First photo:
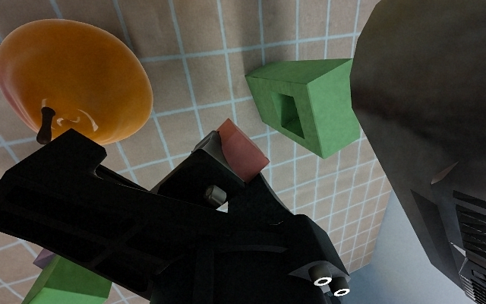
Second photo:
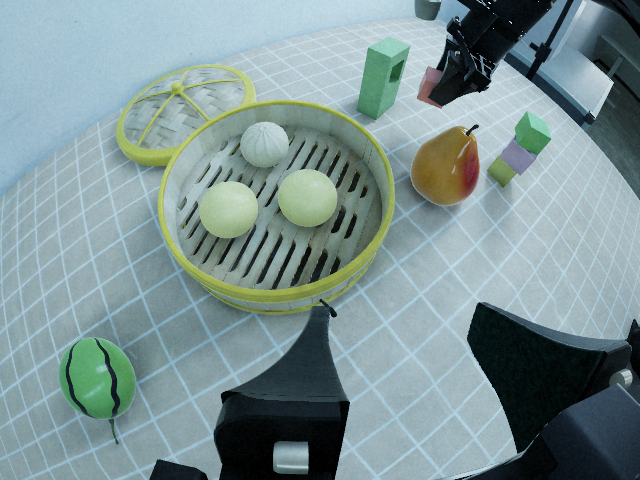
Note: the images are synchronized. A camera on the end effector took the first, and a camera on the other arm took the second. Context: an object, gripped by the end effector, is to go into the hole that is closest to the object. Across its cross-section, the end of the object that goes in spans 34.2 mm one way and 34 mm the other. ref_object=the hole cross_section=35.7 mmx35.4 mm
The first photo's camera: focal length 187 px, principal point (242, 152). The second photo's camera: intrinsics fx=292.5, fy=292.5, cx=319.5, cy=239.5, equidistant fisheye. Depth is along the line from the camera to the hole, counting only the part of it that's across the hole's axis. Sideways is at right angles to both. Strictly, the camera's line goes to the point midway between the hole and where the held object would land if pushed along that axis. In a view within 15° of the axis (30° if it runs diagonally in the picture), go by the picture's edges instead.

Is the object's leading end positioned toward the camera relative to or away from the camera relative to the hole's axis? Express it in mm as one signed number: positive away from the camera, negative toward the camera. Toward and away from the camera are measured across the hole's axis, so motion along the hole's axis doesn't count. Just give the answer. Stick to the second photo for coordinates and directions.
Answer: -6.6
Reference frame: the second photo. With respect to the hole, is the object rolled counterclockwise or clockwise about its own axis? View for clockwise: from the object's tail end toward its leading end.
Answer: counterclockwise
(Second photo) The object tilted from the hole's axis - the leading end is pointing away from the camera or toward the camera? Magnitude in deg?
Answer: 18.3° toward
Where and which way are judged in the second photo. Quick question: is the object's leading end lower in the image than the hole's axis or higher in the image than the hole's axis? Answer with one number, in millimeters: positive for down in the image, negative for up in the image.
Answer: -6.1
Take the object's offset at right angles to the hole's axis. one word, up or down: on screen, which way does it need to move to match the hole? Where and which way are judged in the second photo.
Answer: down
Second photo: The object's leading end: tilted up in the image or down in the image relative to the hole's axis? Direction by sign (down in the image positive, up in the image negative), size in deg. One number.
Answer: 6.2
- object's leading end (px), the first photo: (248, 138)
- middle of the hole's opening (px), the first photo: (286, 114)
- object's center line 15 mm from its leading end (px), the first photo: (234, 152)
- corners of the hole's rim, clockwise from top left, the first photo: (269, 90), (293, 96), (305, 139), (281, 126)
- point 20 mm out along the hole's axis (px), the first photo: (265, 126)
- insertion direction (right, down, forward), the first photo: [0.86, -0.50, 0.10]
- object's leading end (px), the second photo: (422, 82)
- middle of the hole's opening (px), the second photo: (395, 73)
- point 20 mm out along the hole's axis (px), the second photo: (409, 80)
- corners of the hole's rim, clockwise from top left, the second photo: (392, 67), (404, 58), (398, 79), (386, 89)
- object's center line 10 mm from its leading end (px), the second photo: (429, 85)
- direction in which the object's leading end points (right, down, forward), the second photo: [-0.94, -0.34, 0.04]
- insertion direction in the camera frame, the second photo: [-0.79, -0.57, 0.23]
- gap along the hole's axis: 37.7 mm
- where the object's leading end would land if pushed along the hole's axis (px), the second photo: (396, 69)
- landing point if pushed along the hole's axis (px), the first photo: (291, 113)
